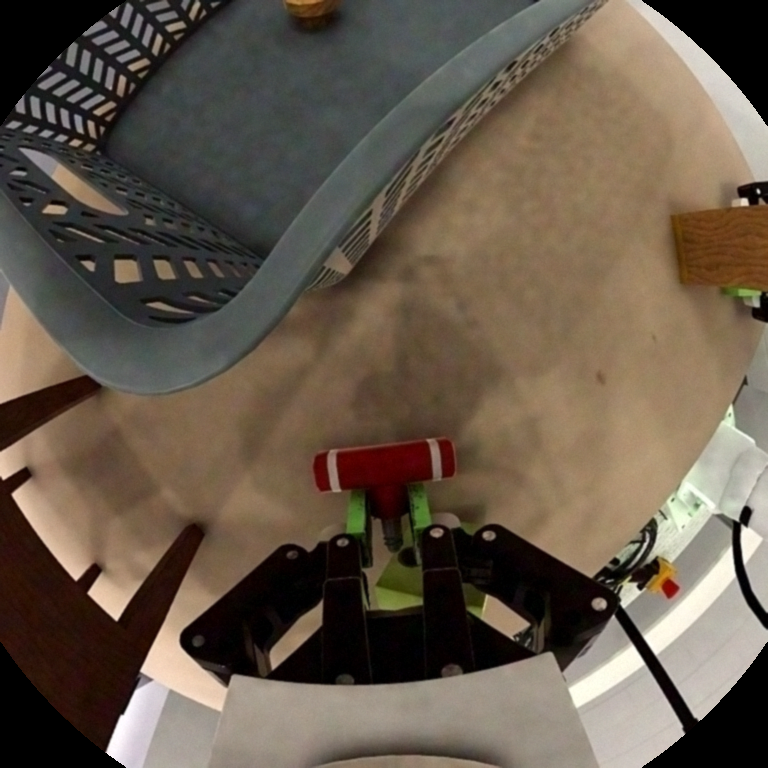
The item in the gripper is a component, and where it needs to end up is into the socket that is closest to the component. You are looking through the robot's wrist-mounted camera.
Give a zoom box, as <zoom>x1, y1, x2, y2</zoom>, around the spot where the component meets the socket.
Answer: <zoom>340, 470, 460, 590</zoom>
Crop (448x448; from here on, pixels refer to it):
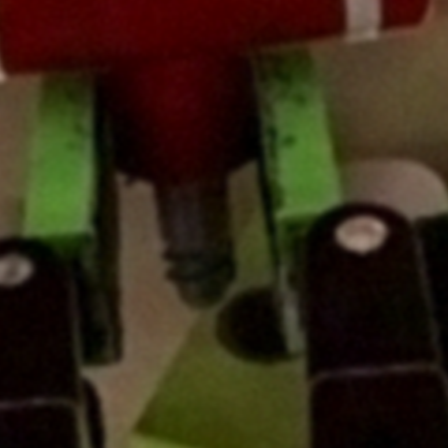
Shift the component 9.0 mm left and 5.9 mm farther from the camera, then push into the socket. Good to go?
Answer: Not yet. That move goes the wrong way. Swing the component's rear end 14° closer to the camera, pivoting on its leading end. Move the component 9.0 mm right and 5.9 mm farther from the camera. Then slide it straight in.
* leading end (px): (204, 300)
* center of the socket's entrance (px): (271, 323)
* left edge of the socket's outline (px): (225, 328)
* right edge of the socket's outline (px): (317, 317)
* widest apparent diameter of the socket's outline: 92 px
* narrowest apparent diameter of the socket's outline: 64 px
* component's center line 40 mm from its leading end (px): (172, 35)
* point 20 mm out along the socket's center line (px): (262, 227)
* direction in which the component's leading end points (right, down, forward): [0.11, 0.99, 0.04]
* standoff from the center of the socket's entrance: 12.5 mm
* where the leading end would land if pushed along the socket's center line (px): (212, 358)
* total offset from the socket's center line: 10.8 mm
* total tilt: 14°
